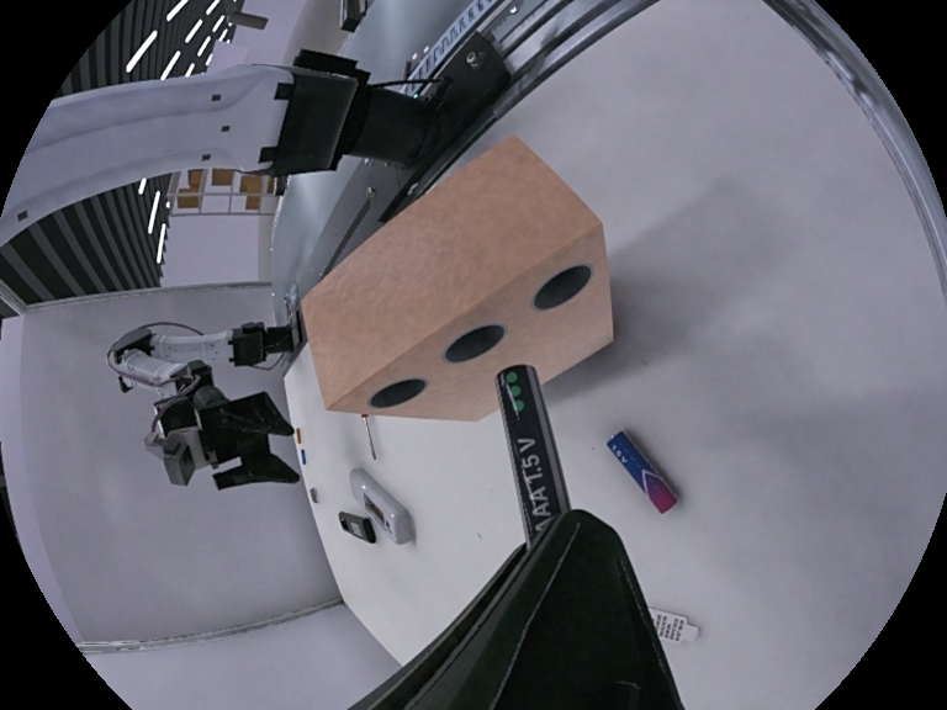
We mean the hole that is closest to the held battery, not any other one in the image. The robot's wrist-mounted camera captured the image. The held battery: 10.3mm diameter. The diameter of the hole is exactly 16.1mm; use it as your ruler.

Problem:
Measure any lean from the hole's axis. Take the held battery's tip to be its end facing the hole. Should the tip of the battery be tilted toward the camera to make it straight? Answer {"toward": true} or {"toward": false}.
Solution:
{"toward": true}

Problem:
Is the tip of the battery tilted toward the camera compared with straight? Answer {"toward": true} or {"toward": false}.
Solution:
{"toward": false}

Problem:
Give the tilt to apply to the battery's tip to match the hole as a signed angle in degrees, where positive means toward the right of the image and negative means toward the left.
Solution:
-13°

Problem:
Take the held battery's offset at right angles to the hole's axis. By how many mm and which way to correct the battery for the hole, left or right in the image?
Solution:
5.3 mm left

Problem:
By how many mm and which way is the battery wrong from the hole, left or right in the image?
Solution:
5.3 mm right
